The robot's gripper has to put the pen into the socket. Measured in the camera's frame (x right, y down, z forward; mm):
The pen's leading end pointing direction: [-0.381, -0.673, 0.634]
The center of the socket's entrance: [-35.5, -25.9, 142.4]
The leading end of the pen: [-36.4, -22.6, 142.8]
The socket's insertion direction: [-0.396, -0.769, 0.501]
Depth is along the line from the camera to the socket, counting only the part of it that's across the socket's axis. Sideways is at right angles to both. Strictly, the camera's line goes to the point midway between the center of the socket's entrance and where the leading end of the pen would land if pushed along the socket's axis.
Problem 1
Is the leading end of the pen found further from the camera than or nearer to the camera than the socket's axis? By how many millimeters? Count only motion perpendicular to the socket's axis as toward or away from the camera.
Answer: further, 2 mm

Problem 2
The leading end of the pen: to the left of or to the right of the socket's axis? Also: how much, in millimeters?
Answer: left, 2 mm

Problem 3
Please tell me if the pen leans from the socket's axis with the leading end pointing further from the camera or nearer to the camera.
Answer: further
